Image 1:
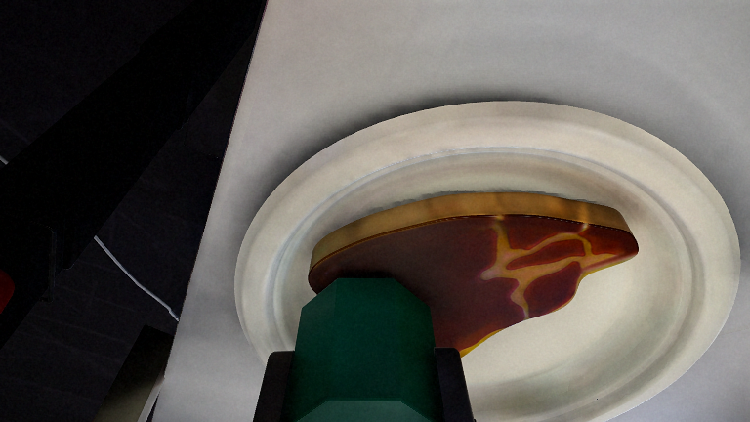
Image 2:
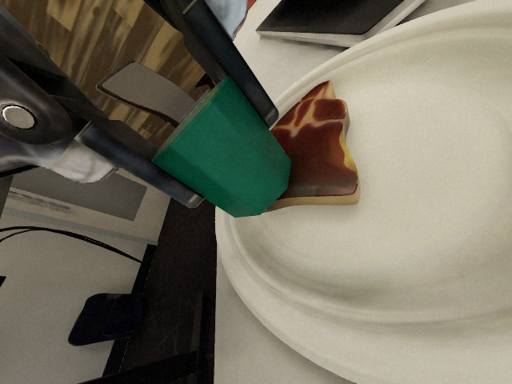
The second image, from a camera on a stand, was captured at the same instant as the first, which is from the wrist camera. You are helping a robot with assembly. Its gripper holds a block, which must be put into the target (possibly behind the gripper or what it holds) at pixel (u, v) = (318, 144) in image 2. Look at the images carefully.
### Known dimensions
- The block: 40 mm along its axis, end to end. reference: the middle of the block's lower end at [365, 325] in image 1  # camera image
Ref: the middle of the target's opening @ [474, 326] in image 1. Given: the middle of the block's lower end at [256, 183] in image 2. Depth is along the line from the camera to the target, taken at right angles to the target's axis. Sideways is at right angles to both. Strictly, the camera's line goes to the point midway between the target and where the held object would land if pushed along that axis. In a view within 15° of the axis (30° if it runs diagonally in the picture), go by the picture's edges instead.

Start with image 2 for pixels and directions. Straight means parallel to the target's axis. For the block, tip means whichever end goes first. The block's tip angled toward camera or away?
toward
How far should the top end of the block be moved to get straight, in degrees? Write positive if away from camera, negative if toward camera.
-6°
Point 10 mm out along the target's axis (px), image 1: [478, 353]
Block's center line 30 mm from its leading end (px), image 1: [365, 413]
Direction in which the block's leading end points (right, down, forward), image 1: [-0.01, -0.53, 0.85]
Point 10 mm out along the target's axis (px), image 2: [311, 129]
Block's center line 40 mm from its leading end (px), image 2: [188, 118]
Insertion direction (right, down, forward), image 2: [0.60, 0.45, 0.66]
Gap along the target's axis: 7 mm
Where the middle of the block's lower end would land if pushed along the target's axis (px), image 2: [264, 189]
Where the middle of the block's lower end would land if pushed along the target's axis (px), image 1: [367, 308]
